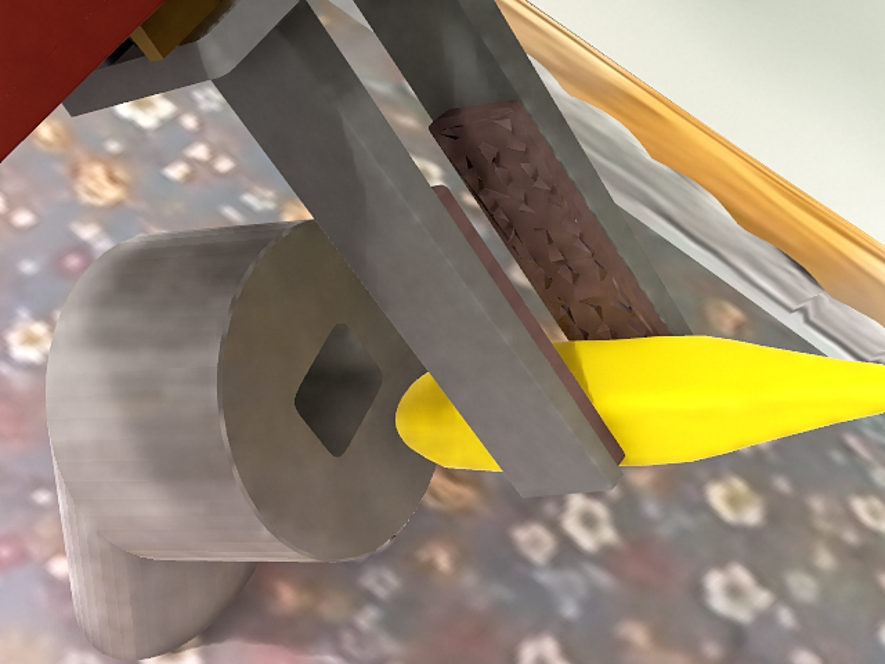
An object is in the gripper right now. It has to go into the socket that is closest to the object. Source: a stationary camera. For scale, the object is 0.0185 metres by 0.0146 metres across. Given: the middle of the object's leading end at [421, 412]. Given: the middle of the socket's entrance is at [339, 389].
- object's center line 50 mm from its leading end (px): [647, 401]
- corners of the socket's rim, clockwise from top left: [339, 315], [386, 376], [338, 464], [289, 402]
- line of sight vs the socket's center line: 48°
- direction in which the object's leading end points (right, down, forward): [-0.71, 0.05, 0.71]
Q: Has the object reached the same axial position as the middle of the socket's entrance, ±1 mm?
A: no
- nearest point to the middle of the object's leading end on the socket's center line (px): [409, 386]
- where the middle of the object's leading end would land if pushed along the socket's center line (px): [351, 414]
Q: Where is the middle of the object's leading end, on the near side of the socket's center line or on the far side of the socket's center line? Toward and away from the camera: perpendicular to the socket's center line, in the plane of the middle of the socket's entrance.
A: far side
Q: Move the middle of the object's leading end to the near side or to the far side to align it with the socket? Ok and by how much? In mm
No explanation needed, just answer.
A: near side, 2.9 mm
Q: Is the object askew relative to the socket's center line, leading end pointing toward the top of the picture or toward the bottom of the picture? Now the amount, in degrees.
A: down, 1°
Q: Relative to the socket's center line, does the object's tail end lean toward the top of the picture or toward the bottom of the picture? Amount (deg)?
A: up, 1°
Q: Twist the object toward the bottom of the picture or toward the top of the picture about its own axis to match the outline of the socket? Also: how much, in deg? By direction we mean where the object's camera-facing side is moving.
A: down, 6°
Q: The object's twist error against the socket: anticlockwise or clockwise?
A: The twist error is clockwise.
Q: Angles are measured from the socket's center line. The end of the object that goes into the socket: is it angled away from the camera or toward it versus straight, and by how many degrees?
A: Away from the camera, 5°
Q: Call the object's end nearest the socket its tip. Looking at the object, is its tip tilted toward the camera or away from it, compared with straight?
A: away
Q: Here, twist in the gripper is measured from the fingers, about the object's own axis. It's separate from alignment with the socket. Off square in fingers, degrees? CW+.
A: -3°
